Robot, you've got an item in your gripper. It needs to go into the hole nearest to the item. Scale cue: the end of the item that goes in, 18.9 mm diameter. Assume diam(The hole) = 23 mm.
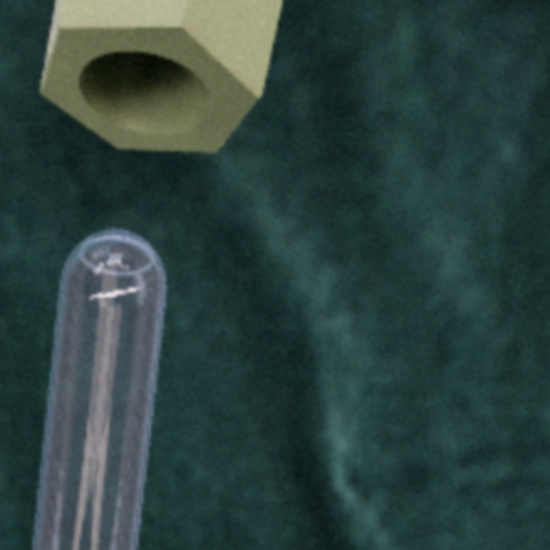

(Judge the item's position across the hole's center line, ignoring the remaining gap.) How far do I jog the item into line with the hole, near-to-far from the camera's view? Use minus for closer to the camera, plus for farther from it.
-1.7 mm

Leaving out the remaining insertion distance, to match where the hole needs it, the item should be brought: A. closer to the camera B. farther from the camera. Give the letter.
A

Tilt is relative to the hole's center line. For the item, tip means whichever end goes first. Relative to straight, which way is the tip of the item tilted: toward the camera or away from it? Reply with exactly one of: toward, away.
away

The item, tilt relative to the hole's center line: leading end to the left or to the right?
Left
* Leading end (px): [118, 236]
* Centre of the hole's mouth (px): [145, 96]
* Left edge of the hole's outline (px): [79, 80]
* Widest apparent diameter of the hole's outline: 136 px
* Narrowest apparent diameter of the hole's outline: 79 px
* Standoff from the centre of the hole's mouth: 21.8 mm
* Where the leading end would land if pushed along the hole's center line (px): [145, 102]
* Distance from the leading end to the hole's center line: 1.7 mm
